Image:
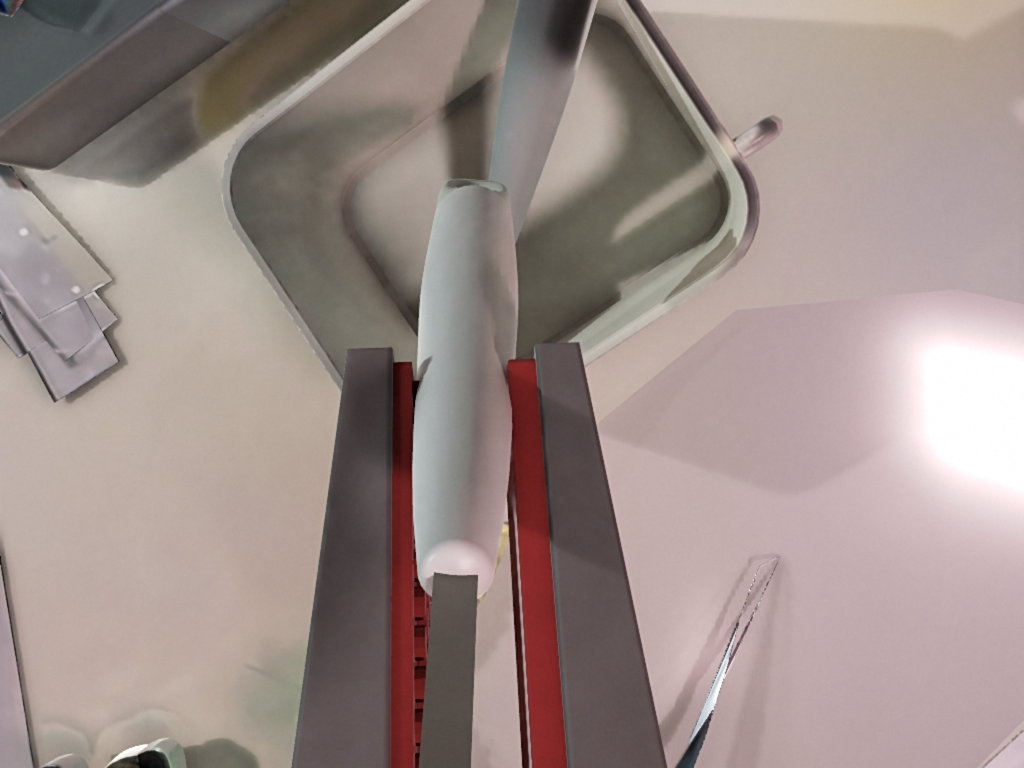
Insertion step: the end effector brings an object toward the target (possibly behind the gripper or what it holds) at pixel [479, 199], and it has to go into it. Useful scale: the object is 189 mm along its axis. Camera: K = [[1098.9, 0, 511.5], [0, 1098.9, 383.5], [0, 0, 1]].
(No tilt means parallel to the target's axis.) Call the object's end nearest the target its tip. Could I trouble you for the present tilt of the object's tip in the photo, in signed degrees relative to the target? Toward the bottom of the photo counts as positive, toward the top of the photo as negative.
-14°
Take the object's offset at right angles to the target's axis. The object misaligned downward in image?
No
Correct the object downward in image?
Yes
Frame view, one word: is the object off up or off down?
up
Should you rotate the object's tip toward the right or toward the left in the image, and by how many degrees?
Toward the right, 10°
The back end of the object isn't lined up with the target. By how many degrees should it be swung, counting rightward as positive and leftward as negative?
-10°
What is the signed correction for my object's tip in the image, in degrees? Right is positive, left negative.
10°
